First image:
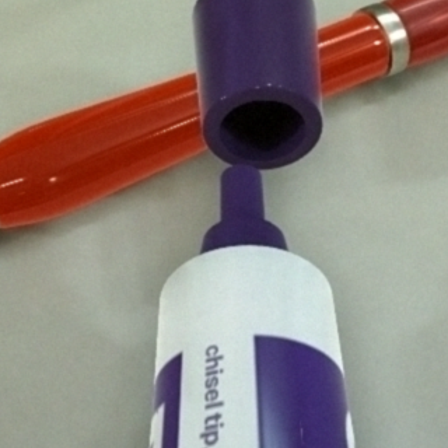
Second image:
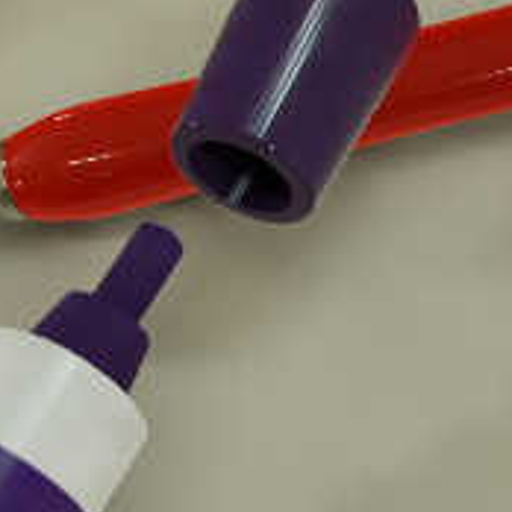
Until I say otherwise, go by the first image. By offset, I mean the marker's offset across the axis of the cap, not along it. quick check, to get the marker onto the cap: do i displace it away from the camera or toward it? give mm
away from the camera, 2.1 mm
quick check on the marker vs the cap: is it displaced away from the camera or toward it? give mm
toward the camera, 2.1 mm
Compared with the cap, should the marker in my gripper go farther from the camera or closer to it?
It should go farther from the camera.
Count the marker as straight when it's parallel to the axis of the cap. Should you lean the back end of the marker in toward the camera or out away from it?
away
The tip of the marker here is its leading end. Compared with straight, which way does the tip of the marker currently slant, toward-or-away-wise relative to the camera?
Away from the camera
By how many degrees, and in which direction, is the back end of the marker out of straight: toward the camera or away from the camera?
6°, toward the camera
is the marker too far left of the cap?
yes
